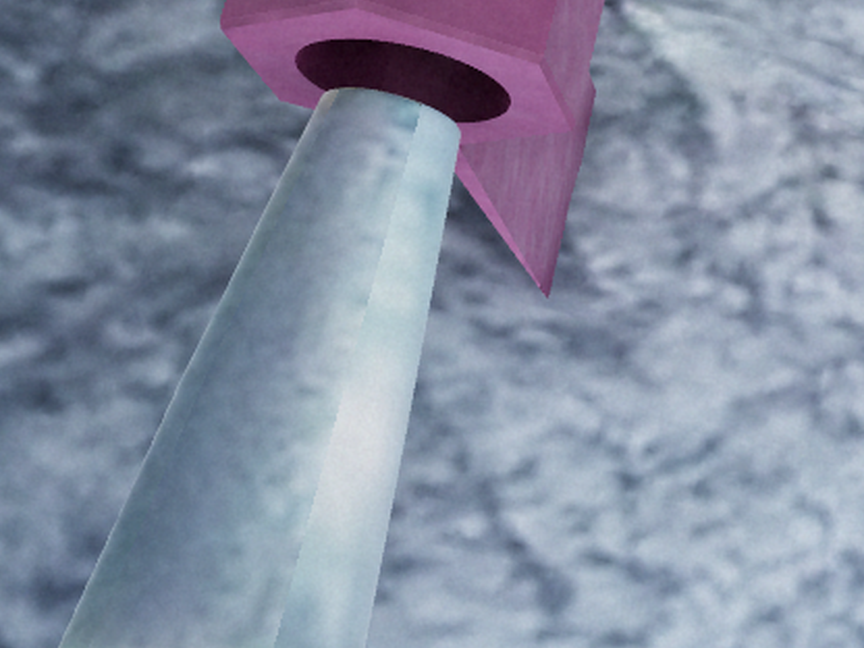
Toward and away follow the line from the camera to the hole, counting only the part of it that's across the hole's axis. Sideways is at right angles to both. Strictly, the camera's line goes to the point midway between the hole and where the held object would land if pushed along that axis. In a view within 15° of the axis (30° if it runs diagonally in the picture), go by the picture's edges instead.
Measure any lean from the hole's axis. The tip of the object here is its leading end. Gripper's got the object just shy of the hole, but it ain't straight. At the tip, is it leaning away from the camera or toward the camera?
Toward
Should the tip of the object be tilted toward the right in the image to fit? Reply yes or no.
no
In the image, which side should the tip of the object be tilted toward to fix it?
Left
